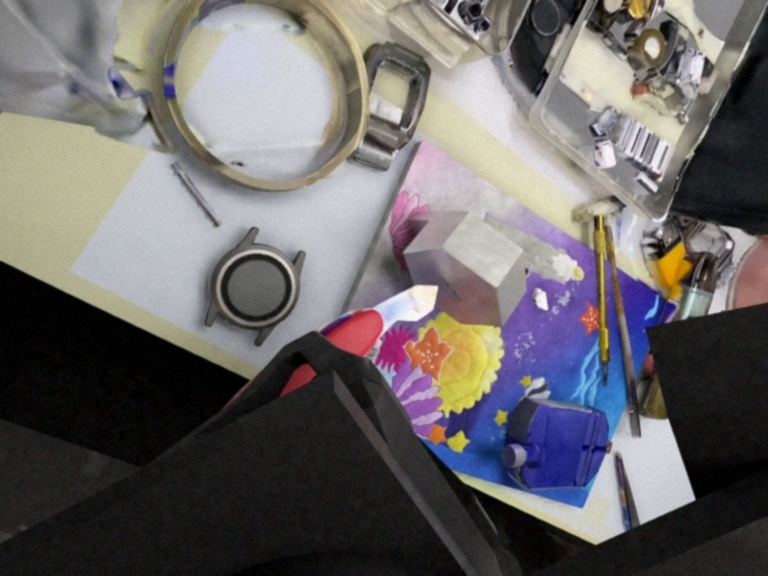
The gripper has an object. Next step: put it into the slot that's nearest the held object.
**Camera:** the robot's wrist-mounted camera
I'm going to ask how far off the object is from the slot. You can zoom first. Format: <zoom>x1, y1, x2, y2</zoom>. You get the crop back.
<zoom>310, 220, 490, 400</zoom>
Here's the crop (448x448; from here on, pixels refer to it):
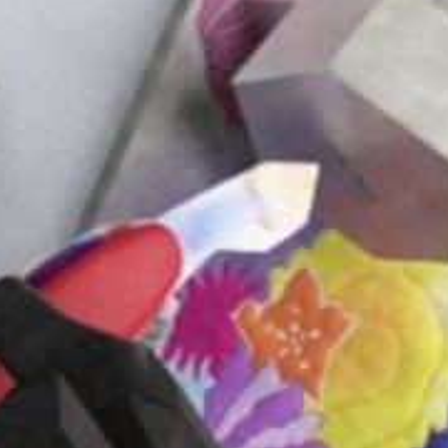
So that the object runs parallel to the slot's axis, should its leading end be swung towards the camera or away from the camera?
towards
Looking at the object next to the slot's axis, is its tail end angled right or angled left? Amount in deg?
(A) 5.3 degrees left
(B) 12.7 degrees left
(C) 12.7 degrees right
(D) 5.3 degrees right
B
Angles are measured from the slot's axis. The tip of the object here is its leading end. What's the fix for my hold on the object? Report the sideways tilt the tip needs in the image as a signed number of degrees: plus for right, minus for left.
-12.7°
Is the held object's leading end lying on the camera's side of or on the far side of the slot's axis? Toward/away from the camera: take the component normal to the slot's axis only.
camera's side
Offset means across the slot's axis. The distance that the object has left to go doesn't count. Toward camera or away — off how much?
2 mm toward the camera.
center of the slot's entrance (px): [352, 173]
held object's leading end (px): [318, 165]
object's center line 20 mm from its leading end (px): [234, 230]
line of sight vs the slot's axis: 62.2 degrees
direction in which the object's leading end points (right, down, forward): [0.74, -0.54, 0.39]
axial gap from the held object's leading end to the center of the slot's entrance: 4 mm
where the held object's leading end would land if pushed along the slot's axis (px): [330, 148]
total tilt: 12.9 degrees
